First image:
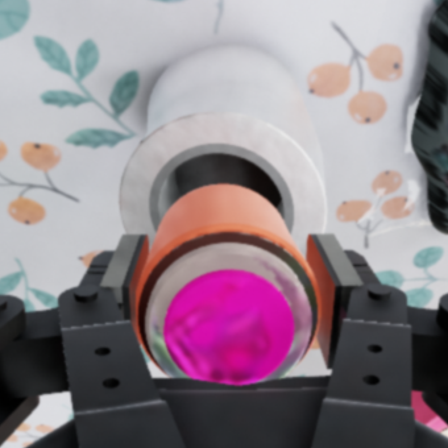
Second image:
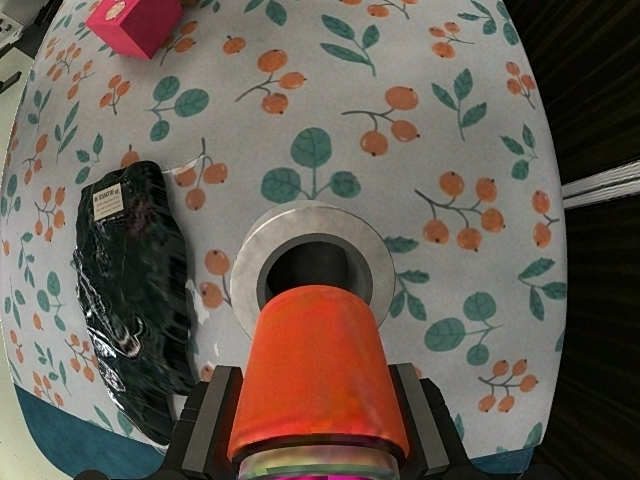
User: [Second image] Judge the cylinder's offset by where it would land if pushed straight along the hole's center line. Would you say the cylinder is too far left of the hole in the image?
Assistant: Yes

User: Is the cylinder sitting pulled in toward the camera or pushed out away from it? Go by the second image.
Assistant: Pushed out away from the camera, 1.6 mm.

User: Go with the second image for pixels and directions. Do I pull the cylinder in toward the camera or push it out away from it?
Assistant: Pull it in toward the camera, 1.6 mm.

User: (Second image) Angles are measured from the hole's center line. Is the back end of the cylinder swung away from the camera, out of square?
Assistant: Yes

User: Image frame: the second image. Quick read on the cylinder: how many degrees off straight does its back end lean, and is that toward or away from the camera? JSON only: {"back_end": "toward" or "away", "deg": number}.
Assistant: {"back_end": "away", "deg": 11}

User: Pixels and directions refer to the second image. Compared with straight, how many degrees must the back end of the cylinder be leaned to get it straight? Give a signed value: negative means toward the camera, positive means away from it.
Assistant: -11°

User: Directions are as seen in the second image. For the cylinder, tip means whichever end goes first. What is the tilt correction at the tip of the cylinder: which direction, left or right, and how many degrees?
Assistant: Left, 12°

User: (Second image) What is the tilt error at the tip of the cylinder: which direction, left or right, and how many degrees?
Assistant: Right, 12°
